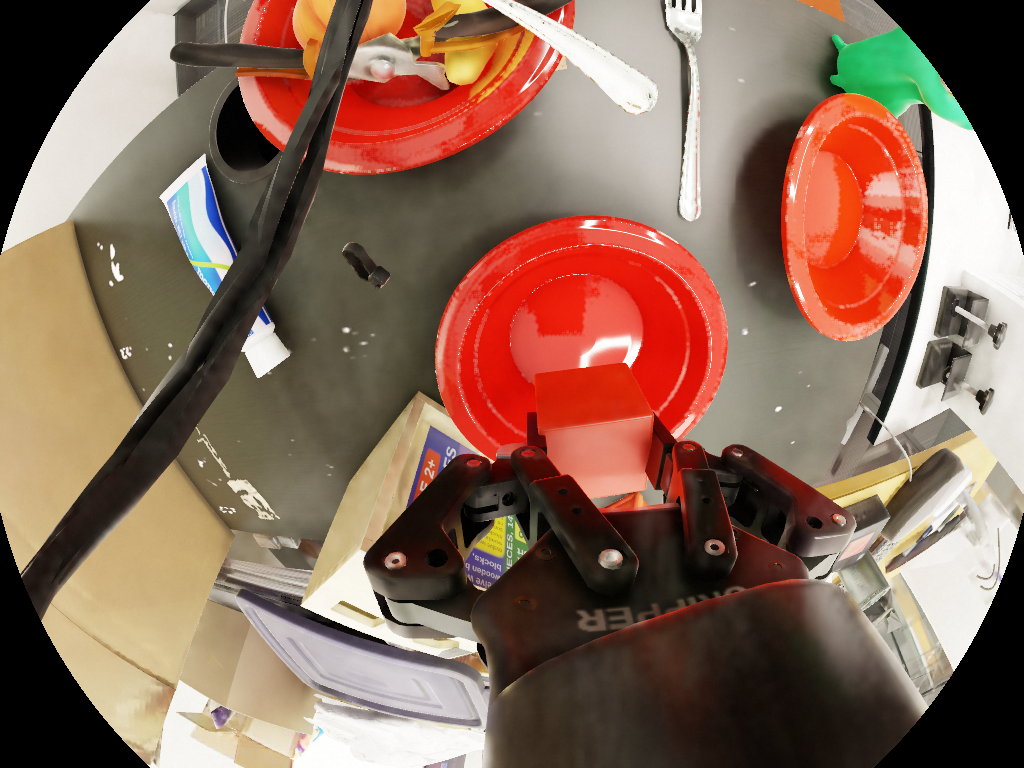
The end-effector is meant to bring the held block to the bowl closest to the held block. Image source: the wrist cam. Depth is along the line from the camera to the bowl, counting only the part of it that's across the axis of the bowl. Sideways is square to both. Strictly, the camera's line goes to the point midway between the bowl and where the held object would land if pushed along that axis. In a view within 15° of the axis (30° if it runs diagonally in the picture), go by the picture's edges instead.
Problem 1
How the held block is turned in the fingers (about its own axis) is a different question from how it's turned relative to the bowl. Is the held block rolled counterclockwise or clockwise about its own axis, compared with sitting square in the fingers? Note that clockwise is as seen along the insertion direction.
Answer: Counterclockwise
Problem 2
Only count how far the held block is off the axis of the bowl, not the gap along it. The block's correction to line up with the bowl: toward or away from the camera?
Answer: Toward
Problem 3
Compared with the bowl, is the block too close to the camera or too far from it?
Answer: Too far
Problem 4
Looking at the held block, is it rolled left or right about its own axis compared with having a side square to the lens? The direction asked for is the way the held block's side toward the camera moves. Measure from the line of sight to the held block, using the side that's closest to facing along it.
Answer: Right
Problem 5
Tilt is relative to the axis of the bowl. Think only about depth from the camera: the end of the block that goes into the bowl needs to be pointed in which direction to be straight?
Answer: Toward the camera
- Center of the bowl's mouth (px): x=590, y=377
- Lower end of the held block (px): x=583, y=404
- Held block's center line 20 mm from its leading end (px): x=589, y=427
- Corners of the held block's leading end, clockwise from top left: x=533, y=372, x=626, y=360, x=625, y=432, x=543, y=443
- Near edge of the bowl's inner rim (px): x=551, y=253
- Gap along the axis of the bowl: 20 mm
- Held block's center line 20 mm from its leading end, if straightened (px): x=589, y=428
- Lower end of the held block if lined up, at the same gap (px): x=597, y=398
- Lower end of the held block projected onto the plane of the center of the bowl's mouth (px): x=577, y=383
